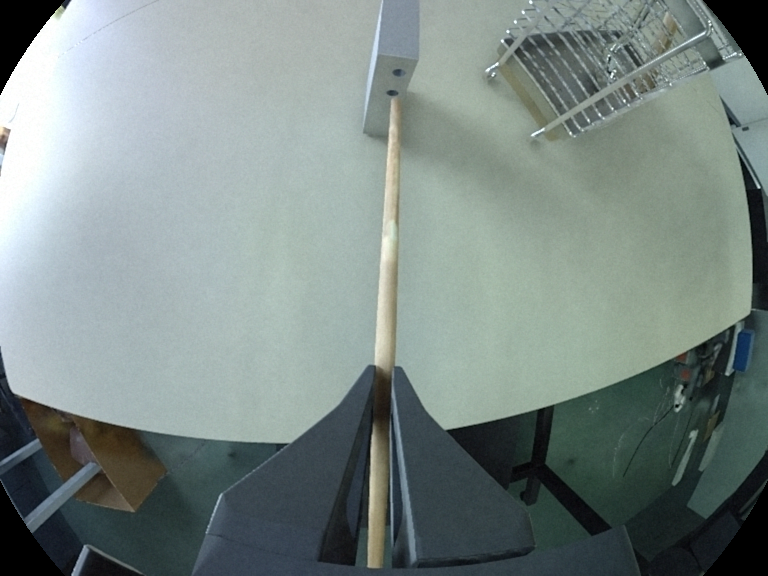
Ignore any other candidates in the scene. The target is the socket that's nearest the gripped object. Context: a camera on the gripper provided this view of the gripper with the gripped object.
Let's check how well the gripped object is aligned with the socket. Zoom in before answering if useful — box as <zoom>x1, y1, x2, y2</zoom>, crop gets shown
<zoom>340, 60, 440, 160</zoom>
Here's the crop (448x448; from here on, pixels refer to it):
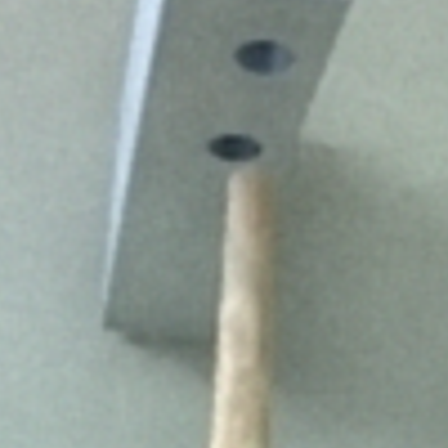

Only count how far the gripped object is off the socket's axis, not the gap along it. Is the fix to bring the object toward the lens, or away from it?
Away from the lens, 2.1 mm.

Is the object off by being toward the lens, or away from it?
Toward the lens, 2.1 mm.

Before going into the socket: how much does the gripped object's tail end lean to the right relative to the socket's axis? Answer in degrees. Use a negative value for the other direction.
1

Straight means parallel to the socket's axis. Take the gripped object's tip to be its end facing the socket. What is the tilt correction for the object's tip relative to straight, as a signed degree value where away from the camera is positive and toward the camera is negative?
-6°

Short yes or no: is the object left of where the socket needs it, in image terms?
No

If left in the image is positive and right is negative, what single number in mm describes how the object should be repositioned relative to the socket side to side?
+1.9 mm
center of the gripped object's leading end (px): (251, 179)
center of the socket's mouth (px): (234, 148)
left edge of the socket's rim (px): (207, 147)
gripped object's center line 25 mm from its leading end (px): (244, 380)
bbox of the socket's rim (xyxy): [207, 133, 262, 162]
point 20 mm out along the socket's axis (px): (225, 308)
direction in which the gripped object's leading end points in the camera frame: [0.04, -1.00, 0.05]
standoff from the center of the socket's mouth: 5.3 mm
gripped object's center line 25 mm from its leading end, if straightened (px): (239, 392)
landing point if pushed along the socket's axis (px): (253, 138)
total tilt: 6°
